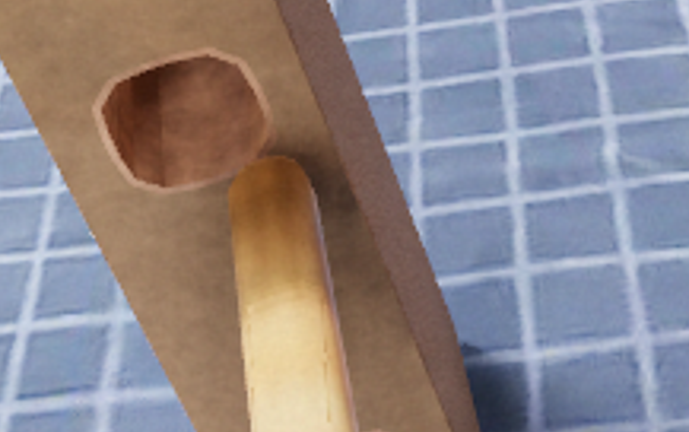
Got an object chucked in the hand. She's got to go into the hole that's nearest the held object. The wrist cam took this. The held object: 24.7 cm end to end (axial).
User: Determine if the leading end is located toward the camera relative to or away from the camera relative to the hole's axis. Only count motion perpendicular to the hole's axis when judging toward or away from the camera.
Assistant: away

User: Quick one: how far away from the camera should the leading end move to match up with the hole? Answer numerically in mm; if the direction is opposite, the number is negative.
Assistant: -6

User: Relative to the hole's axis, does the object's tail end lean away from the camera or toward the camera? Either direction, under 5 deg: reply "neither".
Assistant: toward
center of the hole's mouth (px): (185, 123)
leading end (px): (270, 182)
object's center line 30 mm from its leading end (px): (302, 411)
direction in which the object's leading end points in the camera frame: [-0.06, -0.40, 0.91]
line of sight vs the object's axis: 32 deg
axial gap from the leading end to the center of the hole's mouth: 2 mm
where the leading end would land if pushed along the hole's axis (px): (268, 167)
